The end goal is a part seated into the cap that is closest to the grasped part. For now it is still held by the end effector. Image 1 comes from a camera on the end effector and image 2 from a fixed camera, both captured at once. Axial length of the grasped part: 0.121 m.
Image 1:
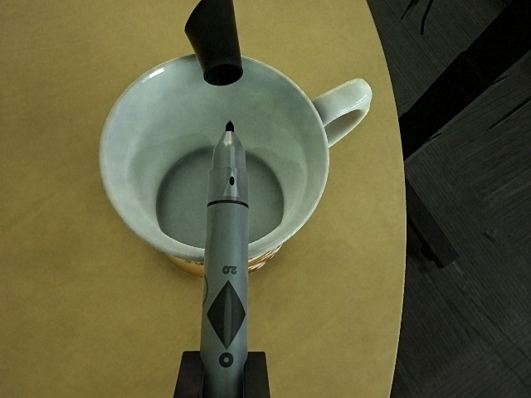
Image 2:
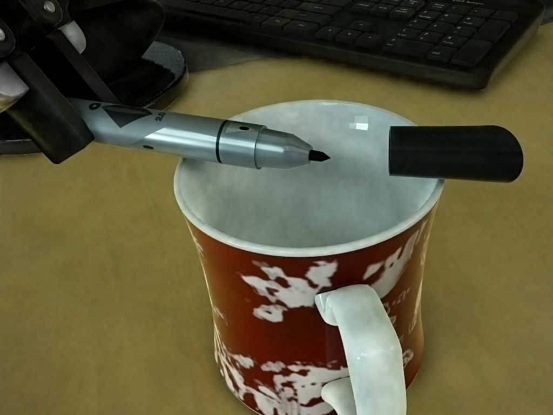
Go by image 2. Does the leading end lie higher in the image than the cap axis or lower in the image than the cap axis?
lower
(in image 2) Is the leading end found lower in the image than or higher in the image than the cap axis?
lower
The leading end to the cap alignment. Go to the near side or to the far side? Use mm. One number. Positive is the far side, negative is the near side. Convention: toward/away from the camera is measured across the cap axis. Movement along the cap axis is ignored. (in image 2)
-1.5
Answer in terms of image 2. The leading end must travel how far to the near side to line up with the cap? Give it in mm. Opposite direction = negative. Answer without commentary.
1.5
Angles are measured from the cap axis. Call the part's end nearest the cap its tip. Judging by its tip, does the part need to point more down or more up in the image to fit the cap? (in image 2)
up
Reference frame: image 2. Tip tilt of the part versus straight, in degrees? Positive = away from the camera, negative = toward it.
-6.4°
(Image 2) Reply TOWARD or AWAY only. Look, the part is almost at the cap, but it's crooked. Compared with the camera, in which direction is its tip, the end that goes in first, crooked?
TOWARD
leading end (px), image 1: (230, 119)
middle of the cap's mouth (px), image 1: (223, 74)
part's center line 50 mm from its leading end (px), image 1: (226, 243)
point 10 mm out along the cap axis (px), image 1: (227, 96)
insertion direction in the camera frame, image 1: [-0.17, -0.95, 0.25]
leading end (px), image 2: (331, 158)
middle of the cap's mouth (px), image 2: (389, 151)
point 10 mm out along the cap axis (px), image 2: (357, 151)
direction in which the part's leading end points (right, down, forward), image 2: [0.95, 0.17, -0.27]
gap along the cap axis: 18.7 mm
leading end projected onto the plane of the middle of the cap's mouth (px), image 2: (389, 158)
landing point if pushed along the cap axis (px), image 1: (223, 78)
